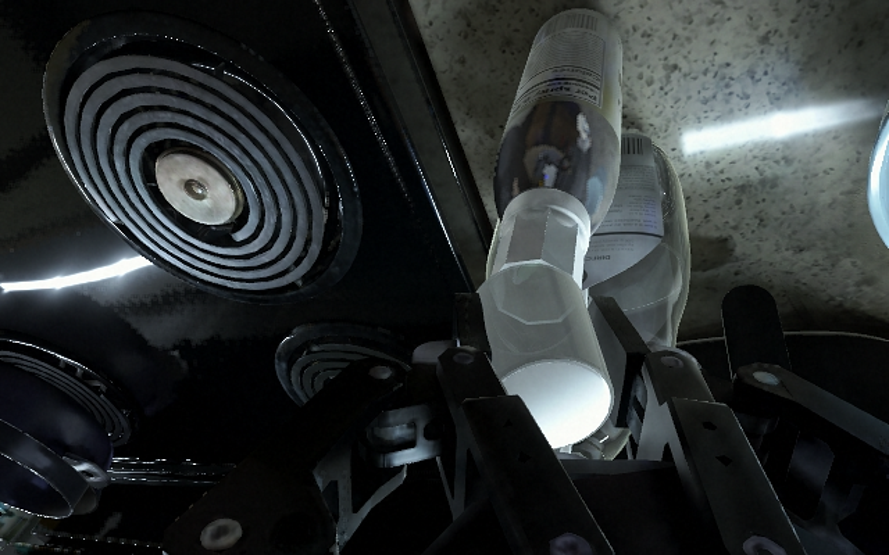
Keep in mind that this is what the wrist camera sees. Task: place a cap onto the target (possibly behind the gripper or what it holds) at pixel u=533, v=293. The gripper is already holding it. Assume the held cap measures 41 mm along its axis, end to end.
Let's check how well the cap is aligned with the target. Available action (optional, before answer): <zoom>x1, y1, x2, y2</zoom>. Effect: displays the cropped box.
<zoom>420, 230, 680, 490</zoom>
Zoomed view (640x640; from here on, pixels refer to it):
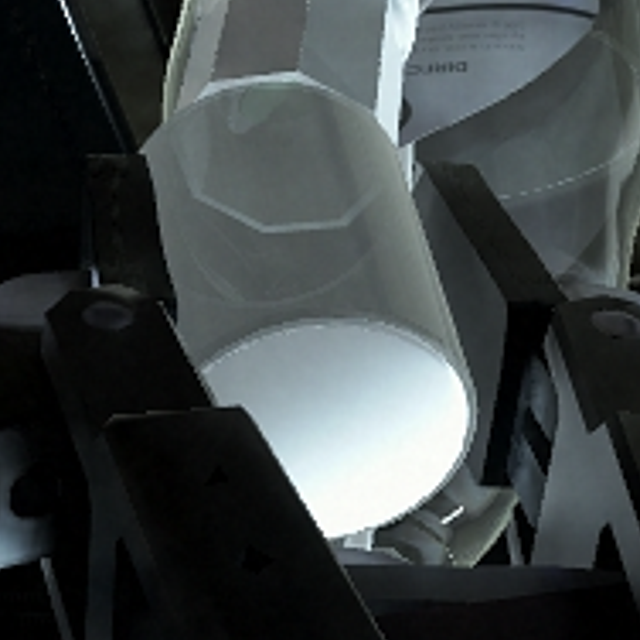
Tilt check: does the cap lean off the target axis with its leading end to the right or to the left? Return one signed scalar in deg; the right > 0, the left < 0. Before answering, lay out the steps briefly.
Leading end at (262, 200)
30 mm back along its center line: (300, 365)
If it were straight, that would be at (228, 389)
The difference has a component of 66.3 px to the right
At about 9.14 px/mm, that's 66.3 / 9.14 = 7.3 mm
Its rear end leans asin(7.3 / 30) = 14° that way, so its leading end points to the left
Answer: -14
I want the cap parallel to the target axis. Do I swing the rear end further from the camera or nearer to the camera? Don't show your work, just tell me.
further
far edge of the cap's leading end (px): (249, 308)
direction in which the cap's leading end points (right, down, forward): [-0.02, -0.55, 0.84]
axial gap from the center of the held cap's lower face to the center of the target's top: 10.0 mm
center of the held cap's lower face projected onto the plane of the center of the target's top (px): (272, 147)
